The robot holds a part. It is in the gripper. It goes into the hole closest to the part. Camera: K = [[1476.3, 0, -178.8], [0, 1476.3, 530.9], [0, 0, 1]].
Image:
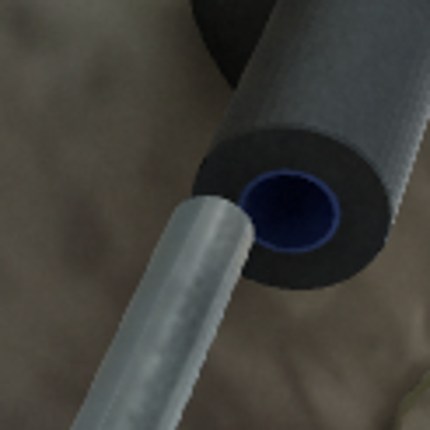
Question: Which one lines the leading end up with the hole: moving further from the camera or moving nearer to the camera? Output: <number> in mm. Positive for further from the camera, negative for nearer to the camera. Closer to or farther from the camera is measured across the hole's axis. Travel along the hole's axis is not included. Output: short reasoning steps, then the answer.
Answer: Leading end at (213, 225), hole at (288, 212)
Gap along the axis ≈ 12.5 mm
Pushed straight in, it lands at (245, 154)
Its miss has a component of 40.2 px nearer to the camera
Scale that way ≈ 7.95 px/mm
Offset = 40.2 / 7.95 = 5.1 mm
=> 5.1
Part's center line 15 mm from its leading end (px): (171, 321)
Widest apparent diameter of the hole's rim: 91 px
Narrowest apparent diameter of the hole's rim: 73 px
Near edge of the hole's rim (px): (303, 177)
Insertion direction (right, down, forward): [0.42, -0.71, 0.56]
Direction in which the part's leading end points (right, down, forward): [0.41, -0.72, 0.56]
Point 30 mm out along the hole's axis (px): (213, 397)
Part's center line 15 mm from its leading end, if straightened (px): (171, 320)
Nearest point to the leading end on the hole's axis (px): (259, 284)
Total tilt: 1°
